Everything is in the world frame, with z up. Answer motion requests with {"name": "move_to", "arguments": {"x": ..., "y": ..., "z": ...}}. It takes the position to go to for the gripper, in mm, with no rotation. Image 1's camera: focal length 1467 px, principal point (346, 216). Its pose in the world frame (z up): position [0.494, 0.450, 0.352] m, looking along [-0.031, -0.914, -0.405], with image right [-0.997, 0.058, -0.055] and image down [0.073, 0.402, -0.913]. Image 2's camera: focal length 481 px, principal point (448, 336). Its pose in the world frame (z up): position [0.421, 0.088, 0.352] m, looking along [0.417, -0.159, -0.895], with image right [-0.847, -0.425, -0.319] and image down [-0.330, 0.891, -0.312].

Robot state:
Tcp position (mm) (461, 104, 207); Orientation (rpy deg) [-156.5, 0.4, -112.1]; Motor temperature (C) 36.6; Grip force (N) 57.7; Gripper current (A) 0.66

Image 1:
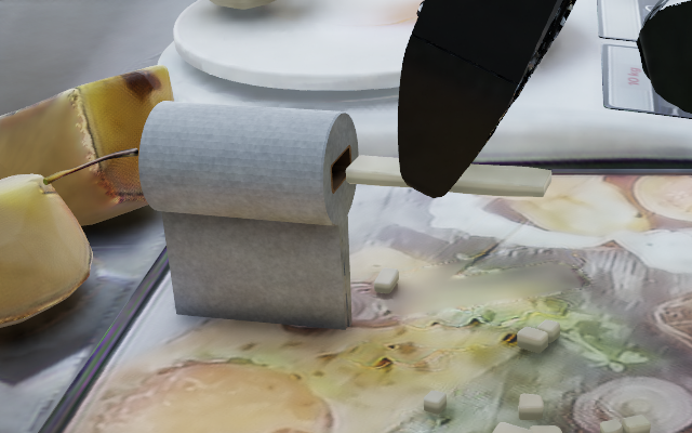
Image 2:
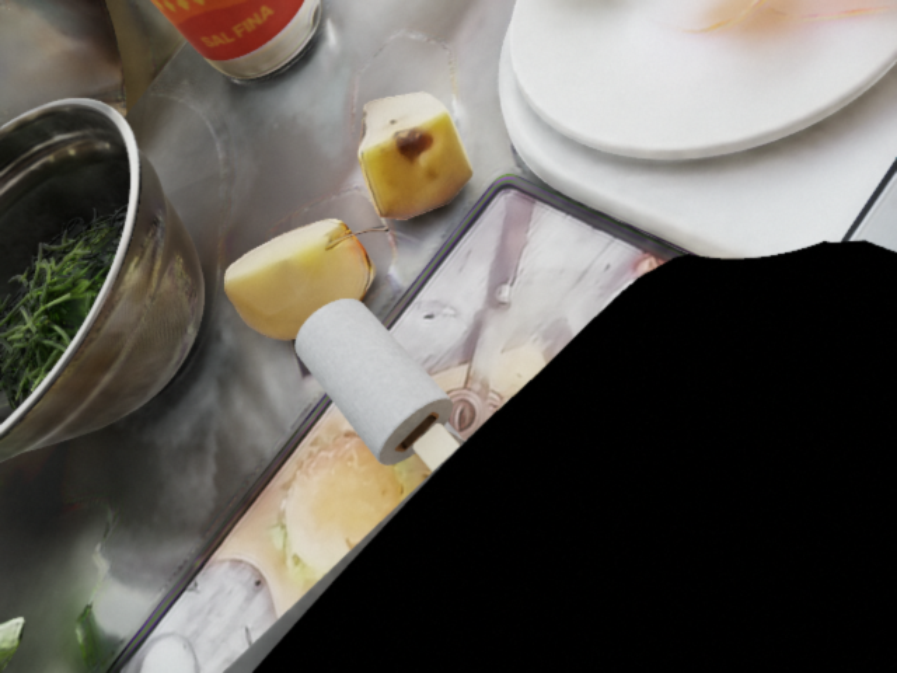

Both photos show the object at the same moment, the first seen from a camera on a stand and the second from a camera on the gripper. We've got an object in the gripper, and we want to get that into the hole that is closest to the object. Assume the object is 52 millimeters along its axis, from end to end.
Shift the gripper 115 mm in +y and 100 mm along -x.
{"name": "move_to", "arguments": {"x": 361, "y": 219, "z": 207}}
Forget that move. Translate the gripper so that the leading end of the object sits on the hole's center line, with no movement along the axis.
{"name": "move_to", "arguments": {"x": 462, "y": 105, "z": 207}}
